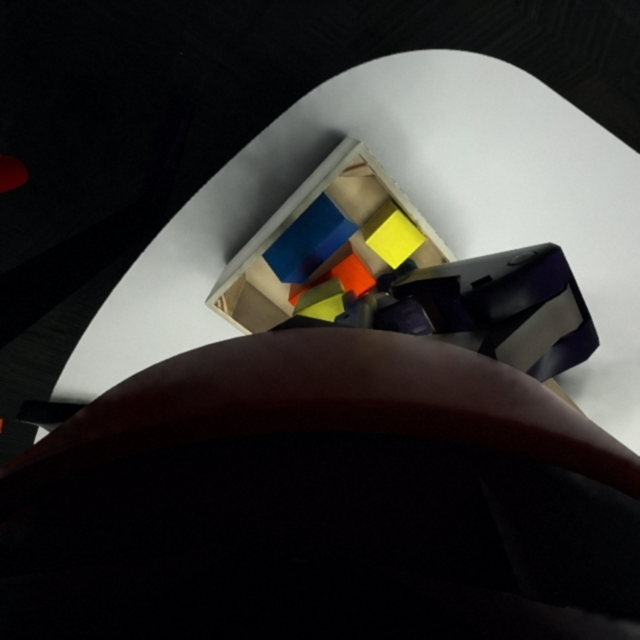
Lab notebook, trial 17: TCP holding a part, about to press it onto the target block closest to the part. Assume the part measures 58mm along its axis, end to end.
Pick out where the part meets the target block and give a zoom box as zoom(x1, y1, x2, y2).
zoom(260, 210, 430, 380)
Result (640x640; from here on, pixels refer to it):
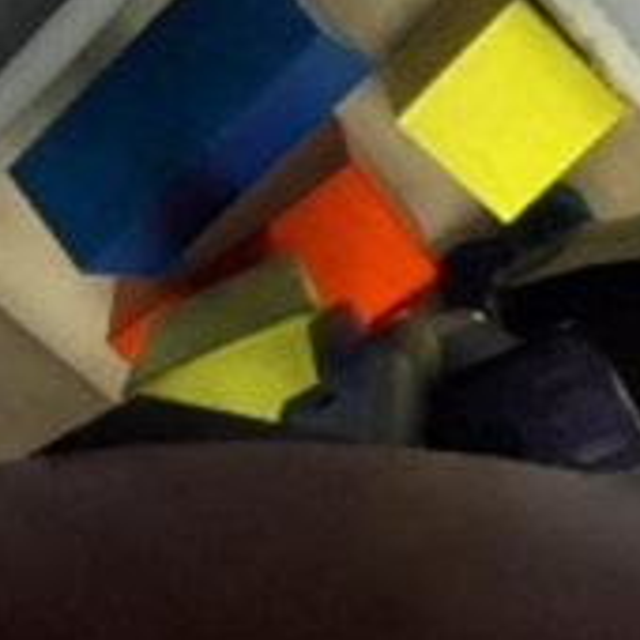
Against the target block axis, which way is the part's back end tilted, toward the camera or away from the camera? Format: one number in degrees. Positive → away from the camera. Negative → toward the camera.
-17
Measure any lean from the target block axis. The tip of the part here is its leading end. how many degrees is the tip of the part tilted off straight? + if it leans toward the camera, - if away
-17°
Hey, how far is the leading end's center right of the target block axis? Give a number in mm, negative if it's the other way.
-3.4
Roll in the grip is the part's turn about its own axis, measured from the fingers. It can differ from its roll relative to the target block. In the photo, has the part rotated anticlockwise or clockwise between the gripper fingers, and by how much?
It has rotated 5° clockwise between the fingers.
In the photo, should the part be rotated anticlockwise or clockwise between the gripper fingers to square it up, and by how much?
It should be rotated 5° anticlockwise between the fingers.
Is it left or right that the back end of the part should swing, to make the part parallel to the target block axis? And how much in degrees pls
0 degrees
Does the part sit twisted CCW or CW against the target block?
It sits twisted 13° CW.
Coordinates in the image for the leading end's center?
[255, 354]
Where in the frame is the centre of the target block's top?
[269, 308]
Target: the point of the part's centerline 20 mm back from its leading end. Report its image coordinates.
[256, 379]
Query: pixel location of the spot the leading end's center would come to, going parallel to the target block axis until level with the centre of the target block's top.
[252, 309]
